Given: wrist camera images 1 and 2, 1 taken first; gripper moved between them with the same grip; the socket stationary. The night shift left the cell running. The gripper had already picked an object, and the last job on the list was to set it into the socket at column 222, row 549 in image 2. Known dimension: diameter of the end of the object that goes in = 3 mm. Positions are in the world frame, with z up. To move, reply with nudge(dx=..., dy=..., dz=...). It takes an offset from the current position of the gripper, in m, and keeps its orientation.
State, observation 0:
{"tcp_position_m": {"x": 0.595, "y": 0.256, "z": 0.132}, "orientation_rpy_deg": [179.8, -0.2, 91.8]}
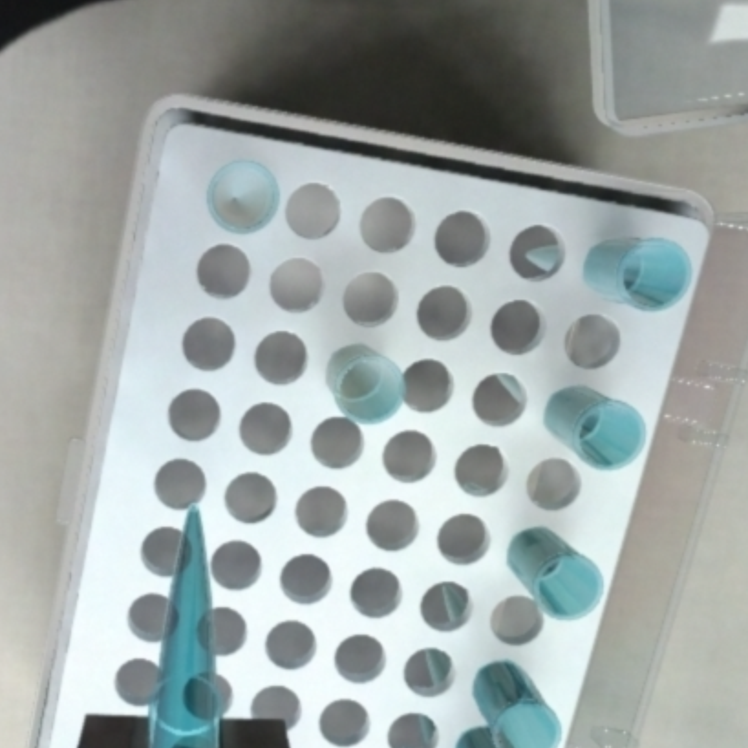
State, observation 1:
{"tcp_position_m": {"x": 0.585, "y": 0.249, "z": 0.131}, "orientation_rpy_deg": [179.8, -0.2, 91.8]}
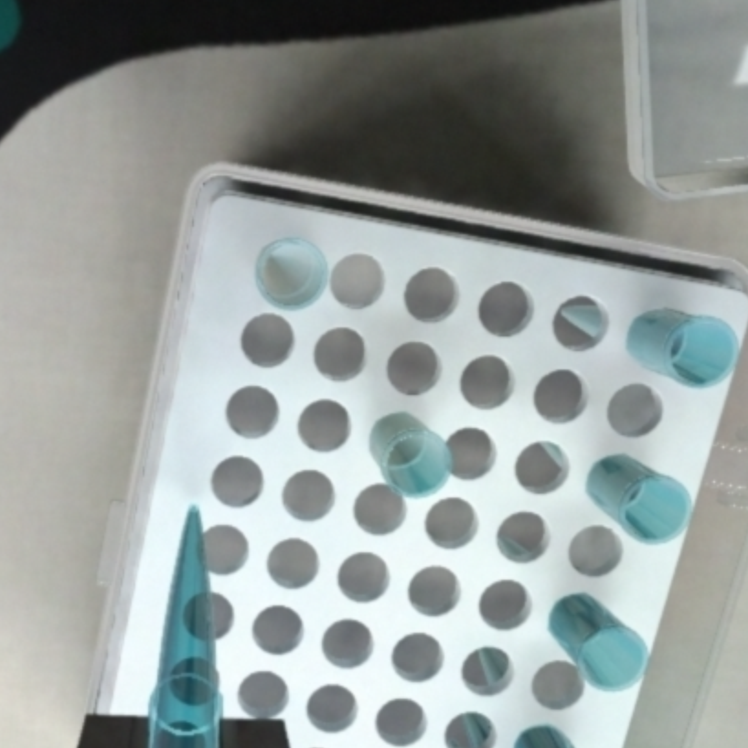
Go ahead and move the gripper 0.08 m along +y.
nudge(dx=0.000, dy=0.080, dz=0.000)
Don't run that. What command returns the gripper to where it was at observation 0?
nudge(dx=0.010, dy=0.007, dz=0.001)
